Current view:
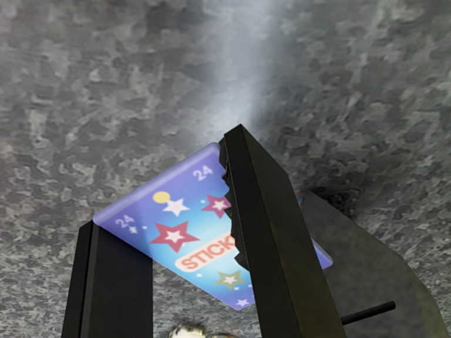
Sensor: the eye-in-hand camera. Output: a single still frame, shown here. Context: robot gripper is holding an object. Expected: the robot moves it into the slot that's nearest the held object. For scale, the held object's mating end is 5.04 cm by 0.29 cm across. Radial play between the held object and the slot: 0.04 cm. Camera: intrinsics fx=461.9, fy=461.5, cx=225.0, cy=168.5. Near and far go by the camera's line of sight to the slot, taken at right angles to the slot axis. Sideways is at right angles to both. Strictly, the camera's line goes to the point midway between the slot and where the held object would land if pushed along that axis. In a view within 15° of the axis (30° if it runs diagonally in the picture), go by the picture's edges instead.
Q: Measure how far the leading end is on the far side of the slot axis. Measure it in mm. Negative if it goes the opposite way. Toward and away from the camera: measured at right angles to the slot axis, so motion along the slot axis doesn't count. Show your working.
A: Leading end at (283, 286), slot at (339, 322)
Gap along the axis ≈ 26.4 mm
Pushed straight in, it lands at (311, 308)
Its miss has a component of 30.5 px to the far side
Scale that way ≈ 2.0 px/mm
Offset = 30.5 / 2.0 = 15.2 mm
Final answer: 15.2

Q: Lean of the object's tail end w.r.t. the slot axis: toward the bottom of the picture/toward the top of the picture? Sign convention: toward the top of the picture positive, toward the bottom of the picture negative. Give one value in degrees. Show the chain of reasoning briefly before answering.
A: Leading end at (283, 286)
50 mm back along its center line: (214, 233)
If it were straight, that would be at (216, 233)
The difference has a component of 1.2 px toward the bottom of the picture
At about 2.77 px/mm, that's 1.2 / 2.77 = 0.4 mm
Its tail end leans asin(0.4 / 50) = 0° that way
Final answer: 0

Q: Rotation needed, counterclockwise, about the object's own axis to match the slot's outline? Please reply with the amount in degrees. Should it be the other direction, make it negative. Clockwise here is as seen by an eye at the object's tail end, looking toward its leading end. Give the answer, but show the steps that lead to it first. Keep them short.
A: Across its leading end, its midline runs from (239, 308) to (331, 263)
Matched to the slot, that would run from (238, 304) to (333, 267)
So it's rolled about 5° counterclockwise
Final answer: -5

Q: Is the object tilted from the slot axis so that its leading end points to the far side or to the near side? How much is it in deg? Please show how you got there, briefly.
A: If it were straight, the object would be seen about 37° from end-on
It's seen about 38° from end-on
Its tail end leans 38 - 37 = 1° to the far side, so its leading end points to the near side
Final answer: near side, 1°

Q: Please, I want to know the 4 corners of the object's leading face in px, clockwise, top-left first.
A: (238, 305), (330, 260), (332, 266), (239, 311)

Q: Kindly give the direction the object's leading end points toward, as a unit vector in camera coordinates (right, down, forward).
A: [0.58, 0.54, 0.61]

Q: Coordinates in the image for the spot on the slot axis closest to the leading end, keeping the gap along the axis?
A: (312, 300)
